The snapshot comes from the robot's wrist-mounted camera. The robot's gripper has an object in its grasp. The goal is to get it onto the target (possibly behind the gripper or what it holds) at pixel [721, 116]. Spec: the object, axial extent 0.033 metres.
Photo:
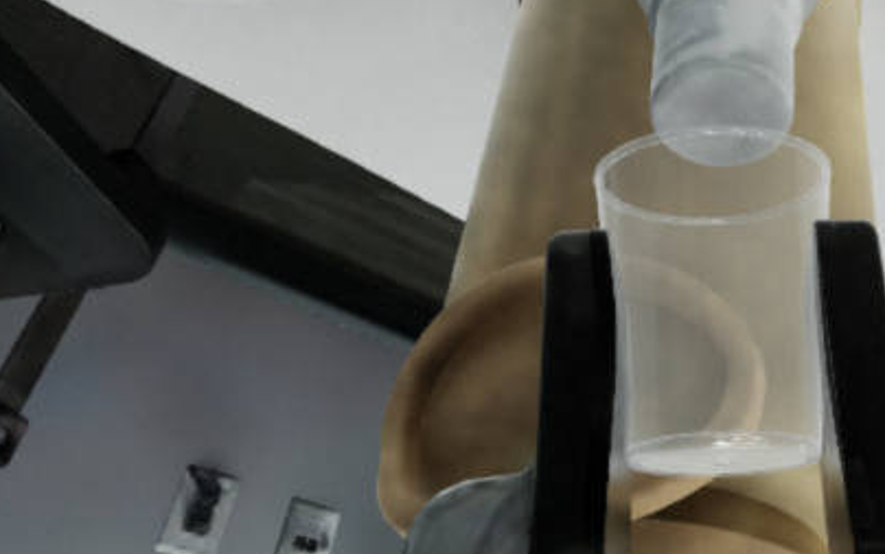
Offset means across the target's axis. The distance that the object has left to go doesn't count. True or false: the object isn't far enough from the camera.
False
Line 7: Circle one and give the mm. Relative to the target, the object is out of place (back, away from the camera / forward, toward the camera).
Back, away from the camera, 3 mm
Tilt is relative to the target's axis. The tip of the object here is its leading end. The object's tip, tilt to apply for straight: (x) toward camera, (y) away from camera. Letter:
y
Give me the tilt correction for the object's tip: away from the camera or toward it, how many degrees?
Away from the camera, 22°
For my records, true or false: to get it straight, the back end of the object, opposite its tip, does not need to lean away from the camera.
True
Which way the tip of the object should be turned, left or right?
It should be turned to the right.
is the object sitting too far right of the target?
no
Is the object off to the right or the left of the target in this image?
The left
